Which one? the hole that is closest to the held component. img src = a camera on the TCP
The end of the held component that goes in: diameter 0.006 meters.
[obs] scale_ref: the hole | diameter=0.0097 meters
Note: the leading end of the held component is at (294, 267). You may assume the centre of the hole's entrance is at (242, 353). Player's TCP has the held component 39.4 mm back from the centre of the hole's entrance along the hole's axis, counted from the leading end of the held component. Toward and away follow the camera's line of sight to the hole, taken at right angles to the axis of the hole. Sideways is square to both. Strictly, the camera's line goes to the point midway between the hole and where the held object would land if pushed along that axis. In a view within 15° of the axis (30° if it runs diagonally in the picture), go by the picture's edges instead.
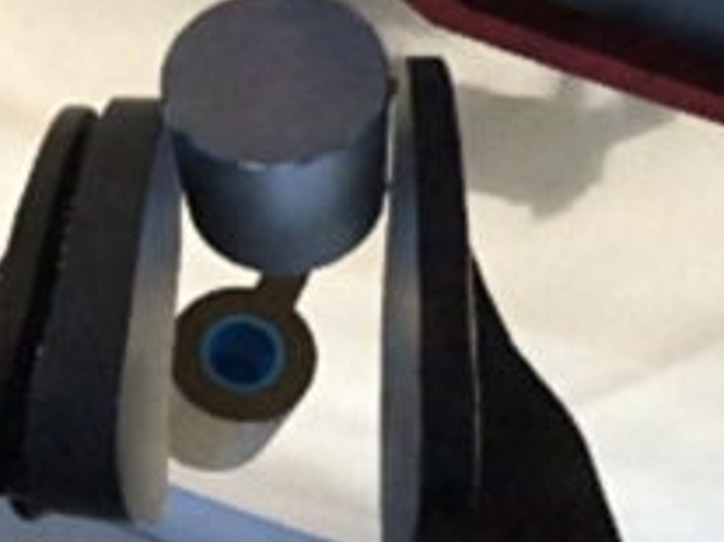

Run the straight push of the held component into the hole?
No. Swing the held component's rear end 13.9 degrees right, pivoting on its leading end. Then push it straight in.

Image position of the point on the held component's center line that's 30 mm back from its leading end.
(278, 119)

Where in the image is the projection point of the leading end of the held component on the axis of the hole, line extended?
(290, 255)

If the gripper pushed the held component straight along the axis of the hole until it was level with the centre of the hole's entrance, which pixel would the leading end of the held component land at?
(245, 362)

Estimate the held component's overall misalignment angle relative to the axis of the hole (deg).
14.0 degrees
